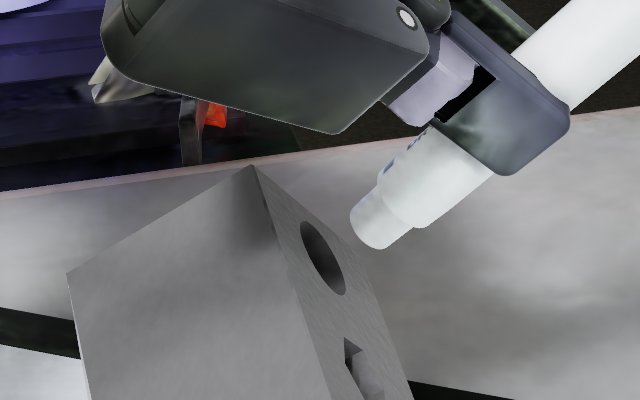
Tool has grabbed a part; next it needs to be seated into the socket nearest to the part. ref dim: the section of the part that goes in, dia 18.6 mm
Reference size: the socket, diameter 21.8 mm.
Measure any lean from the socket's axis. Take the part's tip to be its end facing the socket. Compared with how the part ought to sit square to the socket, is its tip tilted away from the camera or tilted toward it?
Away from the camera

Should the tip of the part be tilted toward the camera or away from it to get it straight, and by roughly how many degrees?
Toward the camera, 20°

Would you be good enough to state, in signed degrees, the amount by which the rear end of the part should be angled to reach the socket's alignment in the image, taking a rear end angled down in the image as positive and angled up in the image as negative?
+9°

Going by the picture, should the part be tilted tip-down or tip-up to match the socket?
tip-up

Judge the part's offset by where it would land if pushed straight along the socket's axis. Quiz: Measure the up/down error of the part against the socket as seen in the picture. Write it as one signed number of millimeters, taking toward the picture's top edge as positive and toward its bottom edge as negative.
+0.8 mm

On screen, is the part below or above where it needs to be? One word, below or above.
above

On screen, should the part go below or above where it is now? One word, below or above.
below
